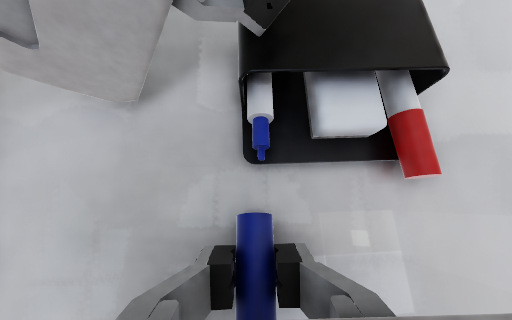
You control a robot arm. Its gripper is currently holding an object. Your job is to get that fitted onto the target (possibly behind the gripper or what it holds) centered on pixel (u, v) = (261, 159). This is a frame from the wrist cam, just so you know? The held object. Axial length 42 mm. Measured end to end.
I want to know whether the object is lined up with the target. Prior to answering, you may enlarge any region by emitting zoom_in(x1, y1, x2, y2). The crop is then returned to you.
zoom_in(170, 120, 370, 320)
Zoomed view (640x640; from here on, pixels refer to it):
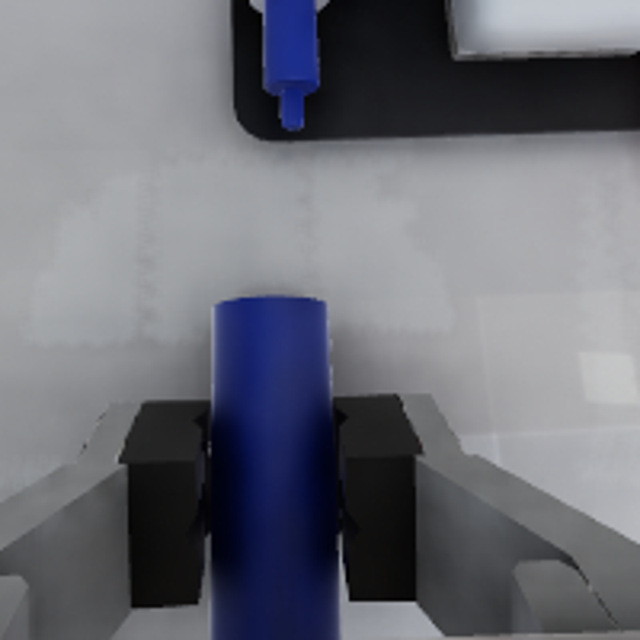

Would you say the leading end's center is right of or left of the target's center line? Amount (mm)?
Left, 5.0 mm

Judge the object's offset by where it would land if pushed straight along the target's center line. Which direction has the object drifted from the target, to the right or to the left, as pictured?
It has drifted to the left.

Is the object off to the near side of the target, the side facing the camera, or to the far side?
near

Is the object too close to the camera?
Yes.

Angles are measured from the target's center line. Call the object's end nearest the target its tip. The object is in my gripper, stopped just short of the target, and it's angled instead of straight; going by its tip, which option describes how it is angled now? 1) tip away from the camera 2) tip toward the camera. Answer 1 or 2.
1

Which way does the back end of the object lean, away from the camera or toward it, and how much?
Toward the camera, 13.5 degrees.

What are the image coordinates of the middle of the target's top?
[292, 127]

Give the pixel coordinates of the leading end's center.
[270, 307]

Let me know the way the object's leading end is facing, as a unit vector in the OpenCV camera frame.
[-0.02, -0.88, 0.47]

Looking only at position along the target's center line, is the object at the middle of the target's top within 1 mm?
No

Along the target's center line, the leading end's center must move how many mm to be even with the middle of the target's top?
32.8 mm

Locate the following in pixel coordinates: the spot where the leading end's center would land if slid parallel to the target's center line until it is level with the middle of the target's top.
[265, 115]

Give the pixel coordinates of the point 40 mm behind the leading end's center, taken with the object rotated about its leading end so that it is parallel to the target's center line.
[278, 597]

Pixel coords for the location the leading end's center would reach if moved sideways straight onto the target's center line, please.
[299, 303]
